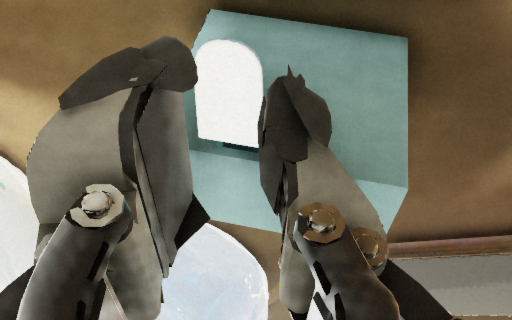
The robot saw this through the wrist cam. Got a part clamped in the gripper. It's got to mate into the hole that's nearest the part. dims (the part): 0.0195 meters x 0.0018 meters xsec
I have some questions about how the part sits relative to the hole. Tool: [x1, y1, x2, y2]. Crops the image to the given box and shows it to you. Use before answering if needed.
[130, 0, 350, 220]
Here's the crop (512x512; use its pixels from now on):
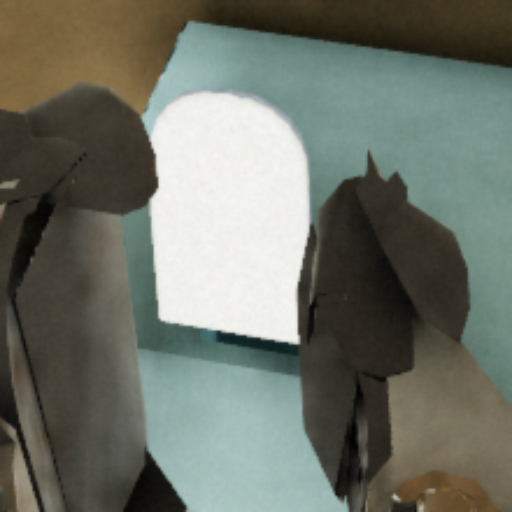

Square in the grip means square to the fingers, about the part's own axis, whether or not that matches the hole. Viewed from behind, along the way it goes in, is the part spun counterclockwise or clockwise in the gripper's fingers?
clockwise

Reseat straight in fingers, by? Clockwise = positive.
-12.7°

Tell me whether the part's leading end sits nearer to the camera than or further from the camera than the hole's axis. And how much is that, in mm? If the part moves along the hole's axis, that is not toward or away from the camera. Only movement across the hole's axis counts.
1 mm nearer

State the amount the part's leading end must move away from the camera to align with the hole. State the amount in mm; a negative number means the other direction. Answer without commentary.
1
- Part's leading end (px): (233, 328)
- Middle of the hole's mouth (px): (298, 334)
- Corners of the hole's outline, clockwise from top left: (212, 298), (396, 329), (388, 372), (198, 338)
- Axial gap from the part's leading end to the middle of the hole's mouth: 2 mm
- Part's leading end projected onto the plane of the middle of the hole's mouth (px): (233, 336)
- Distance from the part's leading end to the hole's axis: 9 mm
